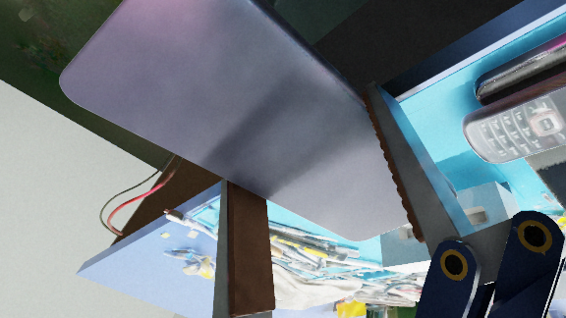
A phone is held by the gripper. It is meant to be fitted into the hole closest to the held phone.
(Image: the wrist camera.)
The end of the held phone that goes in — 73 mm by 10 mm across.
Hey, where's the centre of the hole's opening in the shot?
(438, 223)

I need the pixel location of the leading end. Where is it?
(404, 217)

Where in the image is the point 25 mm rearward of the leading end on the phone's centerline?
(381, 202)

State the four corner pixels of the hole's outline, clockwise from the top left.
(397, 225), (483, 205), (488, 221), (399, 240)

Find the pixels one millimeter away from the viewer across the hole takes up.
1.3

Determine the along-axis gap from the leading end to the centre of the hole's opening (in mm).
70

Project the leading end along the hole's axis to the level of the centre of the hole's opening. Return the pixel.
(457, 238)

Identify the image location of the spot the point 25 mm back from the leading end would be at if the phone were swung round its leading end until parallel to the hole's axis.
(379, 207)

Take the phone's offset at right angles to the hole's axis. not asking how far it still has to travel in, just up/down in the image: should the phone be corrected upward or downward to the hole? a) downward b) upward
b

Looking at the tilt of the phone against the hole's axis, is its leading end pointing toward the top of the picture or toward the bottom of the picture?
down

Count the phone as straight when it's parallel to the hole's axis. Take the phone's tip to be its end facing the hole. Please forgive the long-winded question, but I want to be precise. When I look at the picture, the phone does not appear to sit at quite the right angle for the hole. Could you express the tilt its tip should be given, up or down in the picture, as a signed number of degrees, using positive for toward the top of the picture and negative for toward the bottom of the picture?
+7°

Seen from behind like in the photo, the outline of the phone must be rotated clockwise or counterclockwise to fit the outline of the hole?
clockwise

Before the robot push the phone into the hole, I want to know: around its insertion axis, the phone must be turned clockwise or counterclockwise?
Clockwise

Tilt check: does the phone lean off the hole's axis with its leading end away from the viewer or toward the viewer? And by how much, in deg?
1° away

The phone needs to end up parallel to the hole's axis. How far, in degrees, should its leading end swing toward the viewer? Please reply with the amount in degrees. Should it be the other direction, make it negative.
1

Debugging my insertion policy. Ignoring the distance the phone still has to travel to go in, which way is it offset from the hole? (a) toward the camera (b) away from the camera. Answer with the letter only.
a

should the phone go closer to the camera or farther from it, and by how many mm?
farther from the camera, 17 mm

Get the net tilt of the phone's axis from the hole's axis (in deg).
7
